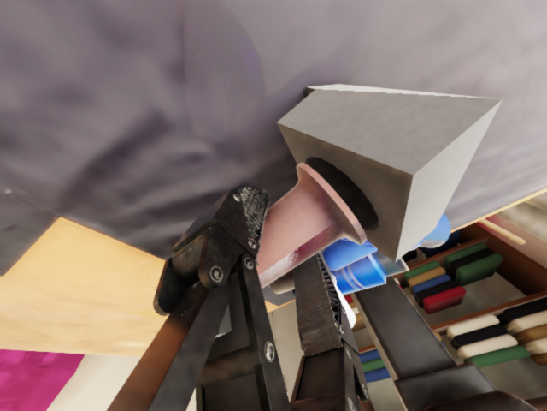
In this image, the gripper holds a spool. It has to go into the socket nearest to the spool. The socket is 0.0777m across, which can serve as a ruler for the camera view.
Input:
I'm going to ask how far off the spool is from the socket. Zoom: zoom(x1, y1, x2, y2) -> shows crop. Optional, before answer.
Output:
zoom(180, 50, 420, 290)
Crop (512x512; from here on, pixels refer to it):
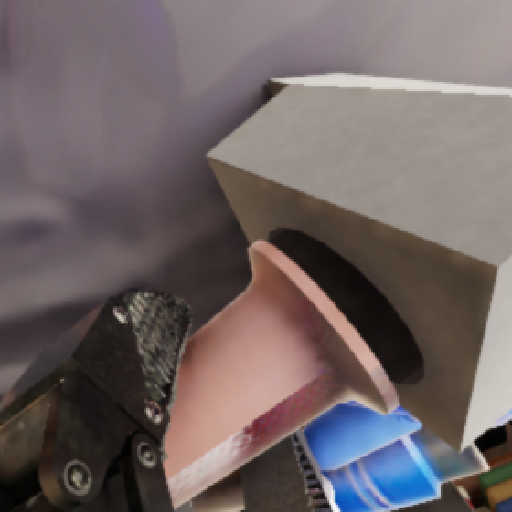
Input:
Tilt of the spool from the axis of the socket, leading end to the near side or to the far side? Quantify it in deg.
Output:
near side, 6°
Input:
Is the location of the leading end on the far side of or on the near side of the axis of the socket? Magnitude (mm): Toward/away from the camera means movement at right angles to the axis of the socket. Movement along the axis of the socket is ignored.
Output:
near side, 5.7 mm
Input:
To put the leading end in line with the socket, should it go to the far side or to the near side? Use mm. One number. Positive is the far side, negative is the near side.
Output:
5.7
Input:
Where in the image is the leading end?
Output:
(319, 322)
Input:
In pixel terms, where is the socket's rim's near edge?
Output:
(368, 278)
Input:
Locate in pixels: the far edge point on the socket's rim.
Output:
(314, 324)
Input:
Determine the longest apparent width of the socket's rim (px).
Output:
210 px
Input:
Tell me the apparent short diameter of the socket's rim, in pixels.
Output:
70 px
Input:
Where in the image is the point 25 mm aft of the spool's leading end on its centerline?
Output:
(266, 362)
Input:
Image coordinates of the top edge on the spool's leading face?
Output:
(255, 246)
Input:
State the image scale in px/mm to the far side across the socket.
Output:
0.8
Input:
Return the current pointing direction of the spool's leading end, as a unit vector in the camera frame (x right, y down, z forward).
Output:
[0.78, -0.61, -0.12]
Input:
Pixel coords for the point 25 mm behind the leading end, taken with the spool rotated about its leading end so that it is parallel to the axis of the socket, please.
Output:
(269, 365)
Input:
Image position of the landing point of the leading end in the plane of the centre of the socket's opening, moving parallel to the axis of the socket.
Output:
(339, 306)
